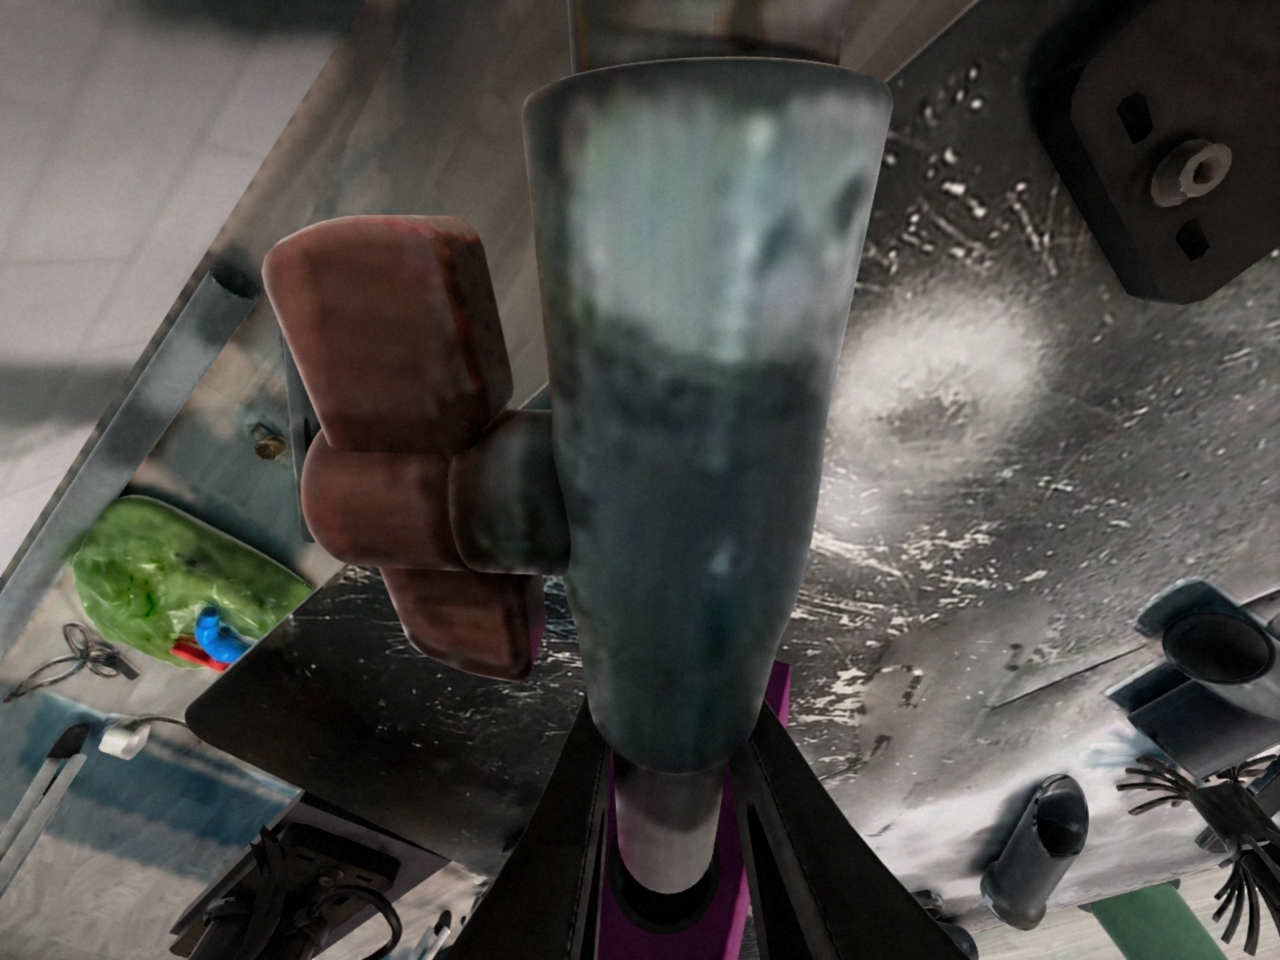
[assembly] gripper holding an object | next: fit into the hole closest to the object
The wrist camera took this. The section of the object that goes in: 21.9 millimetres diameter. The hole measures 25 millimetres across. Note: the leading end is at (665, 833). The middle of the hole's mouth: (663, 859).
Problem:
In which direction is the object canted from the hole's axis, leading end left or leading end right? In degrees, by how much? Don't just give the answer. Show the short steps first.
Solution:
Leading end at (665, 833)
50 mm back along its center line: (671, 694)
If it were straight, that would be at (641, 686)
The difference has a component of 27.2 px right
At about 5.65 px/mm, that's 27.2 / 5.65 = 4.8 mm
Its tail end leans asin(4.8 / 50) = 6° that way, so its leading end points left
=> Left, 6°
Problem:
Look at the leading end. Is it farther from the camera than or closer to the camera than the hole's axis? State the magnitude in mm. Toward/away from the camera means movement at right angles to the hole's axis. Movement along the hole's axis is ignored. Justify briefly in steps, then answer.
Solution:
Leading end at (665, 833), hole at (663, 859)
Gap along the axis ≈ 21.5 mm
Pushed straight in, it lands at (673, 878)
Its miss has a component of 20.1 px closer to the camera
Scale that way ≈ 4.75 px/mm
Offset = 20.1 / 4.75 = 4.2 mm
=> Closer, 4.2 mm
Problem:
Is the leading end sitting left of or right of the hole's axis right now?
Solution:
Right
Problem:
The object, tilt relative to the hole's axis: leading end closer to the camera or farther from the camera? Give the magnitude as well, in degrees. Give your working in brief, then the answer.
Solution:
If it were straight, the object would be seen about 25° from end-on
It's seen about 23° from end-on
Its tail end leans 25 - 23 = 2° closer to the camera, so its leading end points farther from the camera
=> Farther, 2°
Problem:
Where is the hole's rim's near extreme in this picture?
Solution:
(673, 922)
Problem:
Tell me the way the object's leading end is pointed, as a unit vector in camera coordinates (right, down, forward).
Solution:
[0.01, 0.87, 0.50]
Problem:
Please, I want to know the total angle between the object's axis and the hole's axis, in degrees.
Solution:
6°
